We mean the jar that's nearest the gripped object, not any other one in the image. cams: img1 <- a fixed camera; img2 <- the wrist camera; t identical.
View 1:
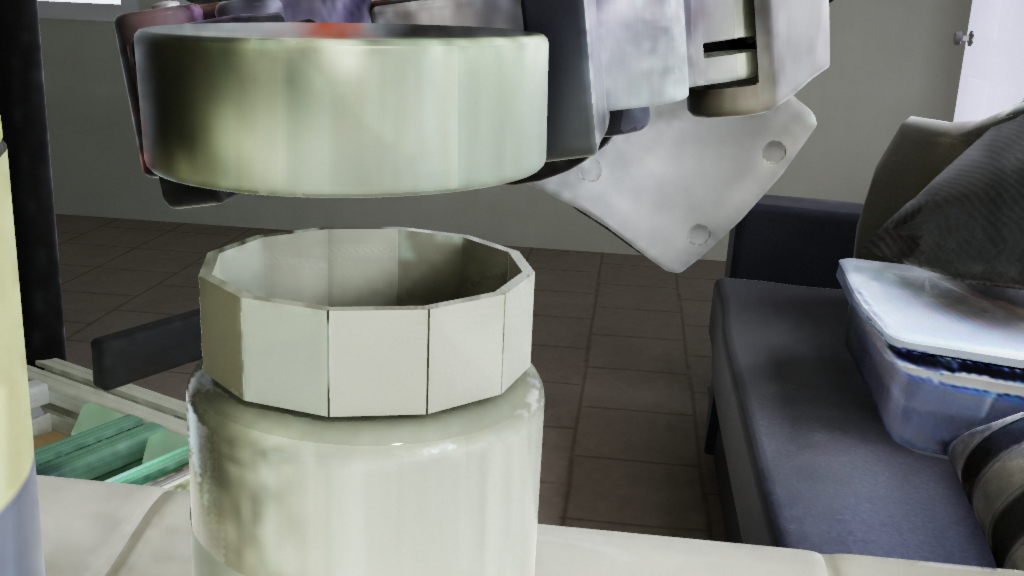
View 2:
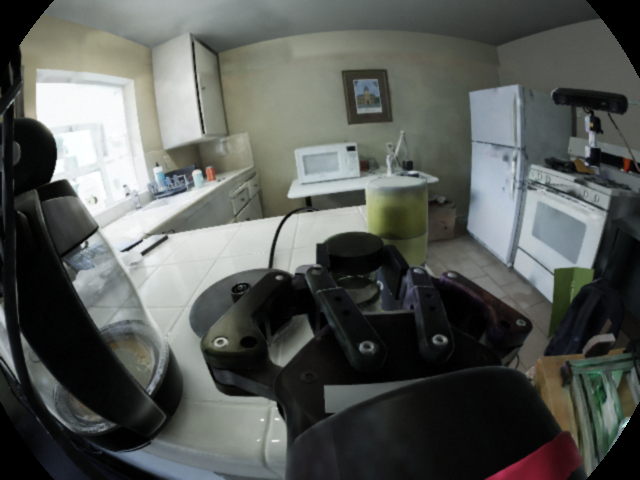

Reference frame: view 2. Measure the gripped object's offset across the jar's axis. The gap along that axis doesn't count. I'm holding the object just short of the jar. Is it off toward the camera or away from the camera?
It's off away from the camera.

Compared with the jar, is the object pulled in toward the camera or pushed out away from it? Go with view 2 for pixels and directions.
Pushed out

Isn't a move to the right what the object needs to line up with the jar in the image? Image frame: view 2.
No

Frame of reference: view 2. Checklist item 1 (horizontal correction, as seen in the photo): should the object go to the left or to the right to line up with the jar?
Left

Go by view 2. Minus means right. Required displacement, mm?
2 mm
